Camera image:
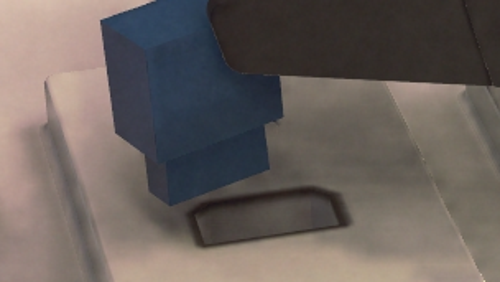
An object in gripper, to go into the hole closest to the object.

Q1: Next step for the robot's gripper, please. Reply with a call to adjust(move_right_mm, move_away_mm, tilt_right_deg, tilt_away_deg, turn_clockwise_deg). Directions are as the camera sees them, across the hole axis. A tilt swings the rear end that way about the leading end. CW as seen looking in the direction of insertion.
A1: adjust(8.2, 1.2, 2, 0, 22)
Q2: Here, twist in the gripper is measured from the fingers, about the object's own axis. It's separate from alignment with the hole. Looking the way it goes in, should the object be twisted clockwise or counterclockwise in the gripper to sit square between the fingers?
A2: It should be twisted clockwise in the gripper.
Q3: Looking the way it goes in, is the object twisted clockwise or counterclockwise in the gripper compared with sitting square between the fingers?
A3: It's twisted counterclockwise in the gripper.
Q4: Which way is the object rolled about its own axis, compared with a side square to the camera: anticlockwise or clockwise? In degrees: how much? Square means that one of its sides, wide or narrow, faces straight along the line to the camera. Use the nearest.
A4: anticlockwise, 30°
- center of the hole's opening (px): [266, 214]
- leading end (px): [205, 178]
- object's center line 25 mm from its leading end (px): [188, 18]
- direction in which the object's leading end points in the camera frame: [0.05, 0.86, 0.51]
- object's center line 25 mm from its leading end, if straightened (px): [194, 17]
